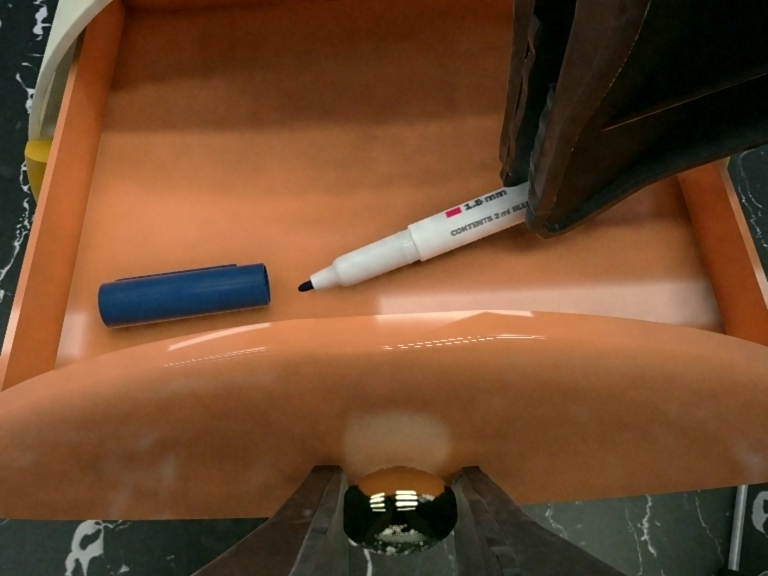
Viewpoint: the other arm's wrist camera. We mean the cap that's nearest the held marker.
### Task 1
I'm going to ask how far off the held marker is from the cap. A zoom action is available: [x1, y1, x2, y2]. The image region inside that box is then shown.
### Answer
[230, 190, 400, 360]
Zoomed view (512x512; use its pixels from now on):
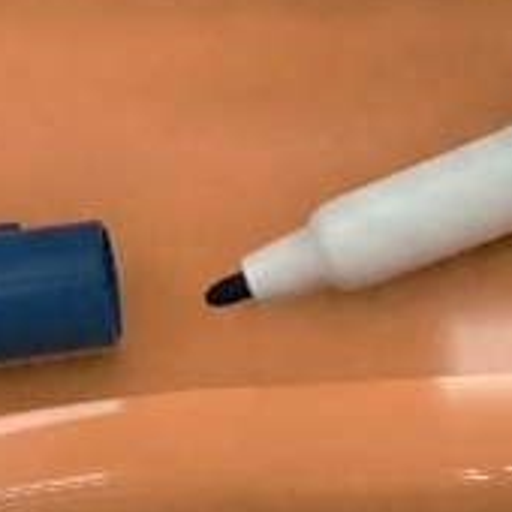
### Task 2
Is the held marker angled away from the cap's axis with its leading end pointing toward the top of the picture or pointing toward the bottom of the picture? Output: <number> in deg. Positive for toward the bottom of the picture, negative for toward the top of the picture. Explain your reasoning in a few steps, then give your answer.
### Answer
Leading end at x=204, y=300
20 mm back along its center line: x=419, y=215
If it were straight, that would be at x=434, y=270
The difference has a component of 56.1 px toward the top of the picture
At about 11.6 px/mm, that's 56.1 / 11.6 = 4.8 mm
Its back end leans asin(4.8 / 20) = 14° that way, so its leading end points toward the bottom of the picture
Answer: 14
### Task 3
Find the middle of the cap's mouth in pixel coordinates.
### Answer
x=111, y=283
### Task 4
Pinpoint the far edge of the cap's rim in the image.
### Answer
x=117, y=283
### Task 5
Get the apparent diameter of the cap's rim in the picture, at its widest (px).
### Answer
116 px
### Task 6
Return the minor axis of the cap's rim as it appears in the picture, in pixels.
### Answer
13 px
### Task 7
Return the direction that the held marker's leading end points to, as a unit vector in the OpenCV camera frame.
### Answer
[-0.93, 0.36, 0.08]
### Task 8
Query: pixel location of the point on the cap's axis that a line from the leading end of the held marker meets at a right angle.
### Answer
x=197, y=272
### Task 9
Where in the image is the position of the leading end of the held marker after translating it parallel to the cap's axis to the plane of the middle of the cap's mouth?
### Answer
x=120, y=311
